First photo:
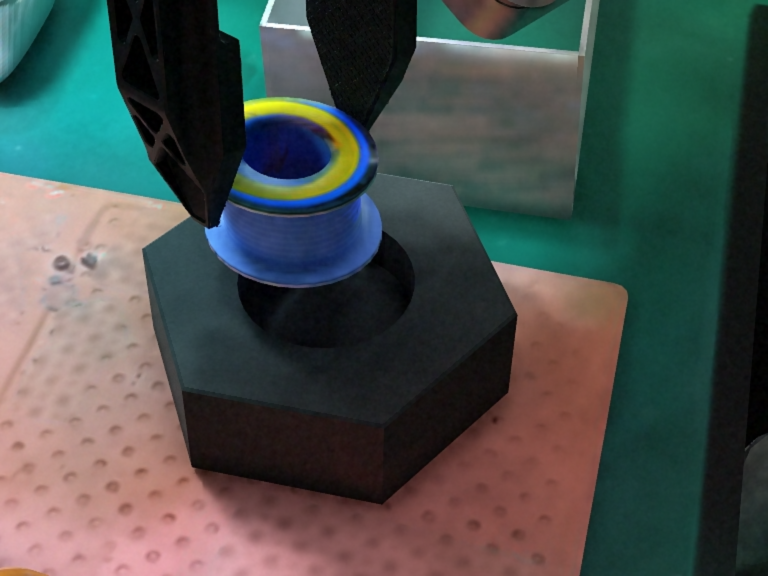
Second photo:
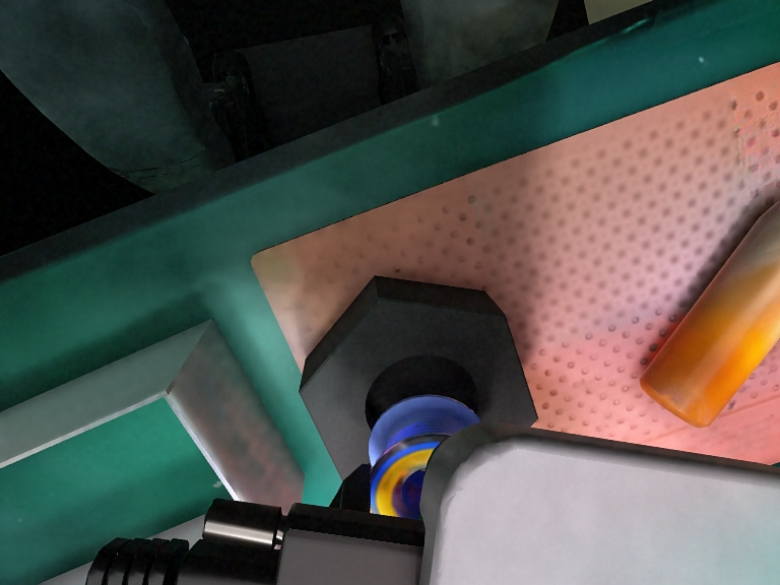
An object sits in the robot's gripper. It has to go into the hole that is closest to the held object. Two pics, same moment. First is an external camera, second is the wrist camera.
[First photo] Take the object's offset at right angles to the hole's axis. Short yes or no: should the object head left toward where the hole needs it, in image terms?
No
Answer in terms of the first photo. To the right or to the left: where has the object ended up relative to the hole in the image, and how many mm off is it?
To the left, 7.6 mm
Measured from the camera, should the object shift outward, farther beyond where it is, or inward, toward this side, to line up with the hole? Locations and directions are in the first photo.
Inward
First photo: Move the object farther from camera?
No
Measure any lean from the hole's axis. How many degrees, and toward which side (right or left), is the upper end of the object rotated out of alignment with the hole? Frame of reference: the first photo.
5° to the right
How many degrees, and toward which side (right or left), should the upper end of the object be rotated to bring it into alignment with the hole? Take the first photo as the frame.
5° to the left
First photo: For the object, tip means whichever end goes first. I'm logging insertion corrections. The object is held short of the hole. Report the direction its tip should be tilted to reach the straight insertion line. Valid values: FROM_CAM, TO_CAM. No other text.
FROM_CAM
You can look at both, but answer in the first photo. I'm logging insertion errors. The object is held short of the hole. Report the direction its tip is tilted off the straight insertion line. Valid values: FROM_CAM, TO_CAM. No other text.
TO_CAM
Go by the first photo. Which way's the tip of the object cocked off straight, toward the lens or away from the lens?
Toward
